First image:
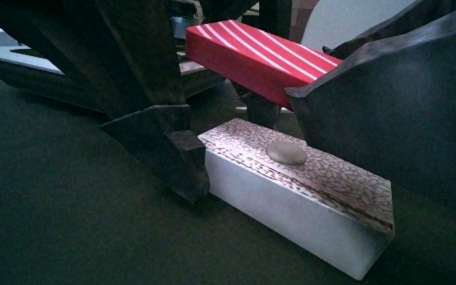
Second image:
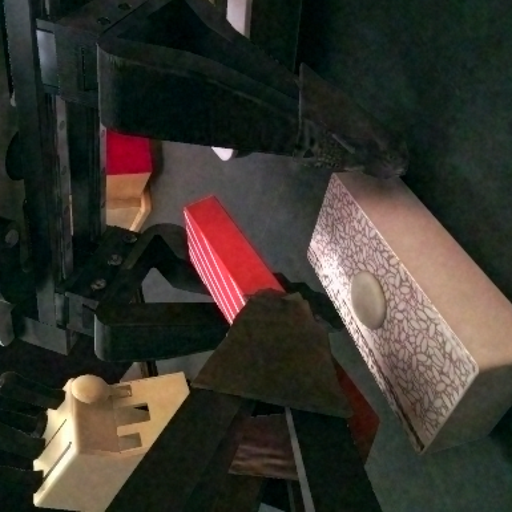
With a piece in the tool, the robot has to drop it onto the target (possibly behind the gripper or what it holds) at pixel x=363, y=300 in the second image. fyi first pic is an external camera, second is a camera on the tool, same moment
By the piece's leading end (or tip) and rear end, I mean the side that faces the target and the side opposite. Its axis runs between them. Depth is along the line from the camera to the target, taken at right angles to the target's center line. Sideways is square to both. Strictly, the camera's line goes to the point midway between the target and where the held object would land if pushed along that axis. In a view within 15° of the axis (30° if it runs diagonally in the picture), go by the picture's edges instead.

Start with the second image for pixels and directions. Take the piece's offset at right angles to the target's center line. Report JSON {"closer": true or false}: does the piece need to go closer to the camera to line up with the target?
{"closer": true}
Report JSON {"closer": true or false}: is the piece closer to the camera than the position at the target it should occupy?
{"closer": false}
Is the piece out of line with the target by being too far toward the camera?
No
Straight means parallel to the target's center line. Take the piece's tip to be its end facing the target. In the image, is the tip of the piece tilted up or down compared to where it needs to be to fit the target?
up
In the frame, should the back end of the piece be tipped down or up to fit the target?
up
